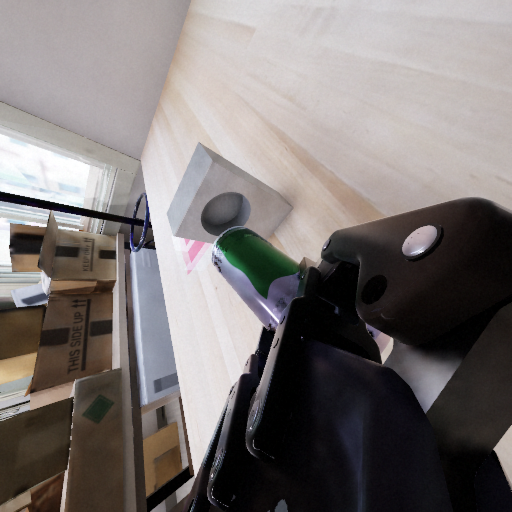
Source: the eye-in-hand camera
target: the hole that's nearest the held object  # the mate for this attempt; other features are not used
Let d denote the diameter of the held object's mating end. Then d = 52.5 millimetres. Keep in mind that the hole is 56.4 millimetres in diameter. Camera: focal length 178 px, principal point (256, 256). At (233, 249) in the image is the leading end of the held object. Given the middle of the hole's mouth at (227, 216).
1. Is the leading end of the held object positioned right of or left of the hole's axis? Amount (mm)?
Left, 11.3 mm
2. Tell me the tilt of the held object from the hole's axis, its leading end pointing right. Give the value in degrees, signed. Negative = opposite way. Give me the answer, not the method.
-14
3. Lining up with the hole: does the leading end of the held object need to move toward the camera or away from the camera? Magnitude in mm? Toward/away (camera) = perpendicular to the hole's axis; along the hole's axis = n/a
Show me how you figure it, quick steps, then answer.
Leading end at (233, 249), hole at (227, 216)
Gap along the axis ≈ 36.5 mm
Pushed straight in, it lands at (221, 226)
Its miss has a component of 6.2 px away from the camera
Scale that way ≈ 0.69 px/mm
Offset = 6.2 / 0.69 = 9.0 mm
Answer: Toward, 9.0 mm
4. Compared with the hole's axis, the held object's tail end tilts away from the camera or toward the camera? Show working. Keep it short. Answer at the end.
If it were straight, the held object would be seen about 52° from end-on
It's seen about 45° from end-on
Its tail end leans 52 - 45 = 7° toward the camera, so its leading end points away from the camera
Answer: Toward
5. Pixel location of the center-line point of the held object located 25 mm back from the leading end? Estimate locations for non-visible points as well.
(248, 262)
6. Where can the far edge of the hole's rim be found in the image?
(235, 231)
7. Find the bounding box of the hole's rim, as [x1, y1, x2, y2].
[200, 192, 250, 236]
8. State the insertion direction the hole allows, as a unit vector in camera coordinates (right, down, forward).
[-0.45, -0.71, 0.54]
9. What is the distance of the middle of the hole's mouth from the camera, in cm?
19.9 cm
